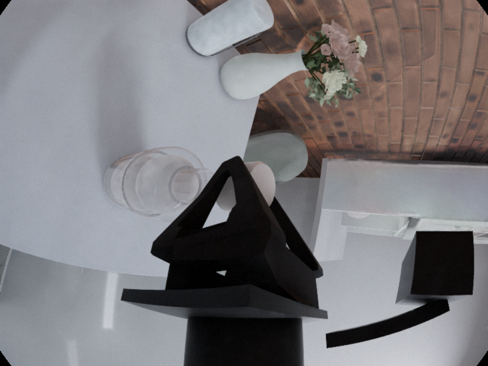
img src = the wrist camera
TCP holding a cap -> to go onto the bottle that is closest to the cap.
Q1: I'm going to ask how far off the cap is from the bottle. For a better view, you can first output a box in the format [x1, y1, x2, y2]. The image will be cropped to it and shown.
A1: [170, 110, 300, 240]
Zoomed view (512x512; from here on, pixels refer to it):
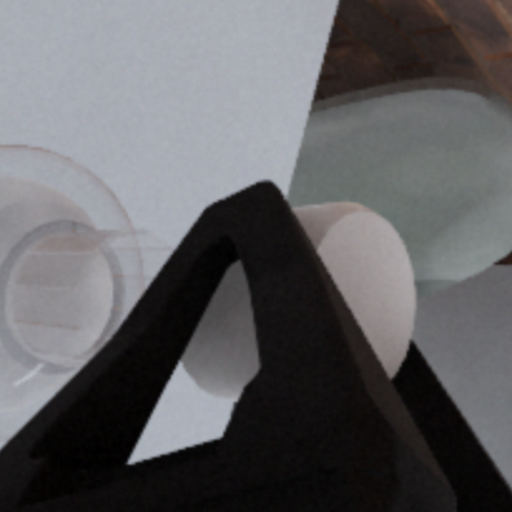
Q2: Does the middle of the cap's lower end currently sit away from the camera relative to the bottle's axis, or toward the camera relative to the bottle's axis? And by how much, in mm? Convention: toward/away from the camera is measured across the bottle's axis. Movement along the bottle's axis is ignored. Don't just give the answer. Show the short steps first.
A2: Leading end at (241, 307), bottle at (135, 302)
Gap along the axis ≈ 27.4 mm
Pushed straight on, it lands at (148, 301)
Its miss has a component of 12.8 px away from the camera
Scale that way ≈ 3.46 px/mm
Offset = 12.8 / 3.46 = 3.7 mm
Answer: away, 3.7 mm
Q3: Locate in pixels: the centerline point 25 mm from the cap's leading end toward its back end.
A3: (346, 305)
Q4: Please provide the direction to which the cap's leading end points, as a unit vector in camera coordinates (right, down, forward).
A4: [-0.77, 0.03, 0.64]
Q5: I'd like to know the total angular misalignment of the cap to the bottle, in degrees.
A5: 4°
